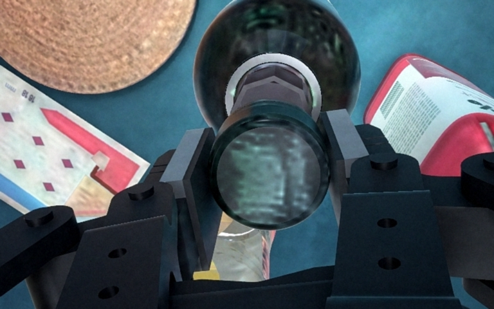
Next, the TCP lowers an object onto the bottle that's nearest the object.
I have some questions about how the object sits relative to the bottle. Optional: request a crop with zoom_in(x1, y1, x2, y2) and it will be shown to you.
zoom_in(170, 70, 360, 260)
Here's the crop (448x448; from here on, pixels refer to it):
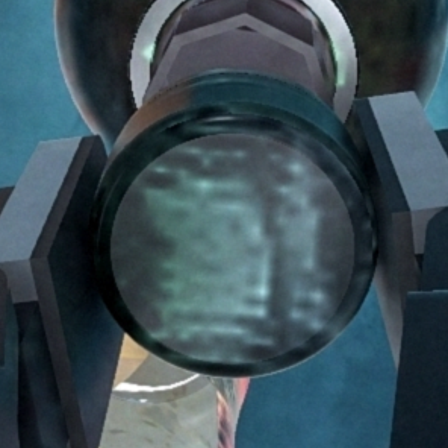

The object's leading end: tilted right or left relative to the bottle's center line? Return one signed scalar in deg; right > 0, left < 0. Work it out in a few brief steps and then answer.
Leading end at (234, 194)
10 mm back along its center line: (233, 223)
If it were straight, that would be at (230, 228)
The difference has a component of 2.2 px right
At about 9.55 px/mm, that's 2.2 / 9.55 = 0.2 mm
Its back end leans asin(0.2 / 10) = 1° that way, so its leading end points left
=> -1

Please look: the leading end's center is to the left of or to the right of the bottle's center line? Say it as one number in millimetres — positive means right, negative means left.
0.8

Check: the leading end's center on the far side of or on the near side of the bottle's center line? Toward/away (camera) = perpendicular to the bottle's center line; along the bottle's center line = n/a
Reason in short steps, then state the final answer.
Leading end at (234, 194), bottle at (237, 108)
Gap along the axis ≈ 17.9 mm
Pushed straight on, it lands at (239, 144)
Its miss has a component of 35.4 px to the far side
Scale that way ≈ 7.65 px/mm
Offset = 35.4 / 7.65 = 4.6 mm
=> Far side

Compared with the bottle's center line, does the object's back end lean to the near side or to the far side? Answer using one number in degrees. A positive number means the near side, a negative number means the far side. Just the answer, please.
3

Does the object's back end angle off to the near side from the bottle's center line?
Yes
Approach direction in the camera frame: [0.08, -0.35, 0.93]
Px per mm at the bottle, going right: 8.0
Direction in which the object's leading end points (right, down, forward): [0.05, -0.30, 0.95]
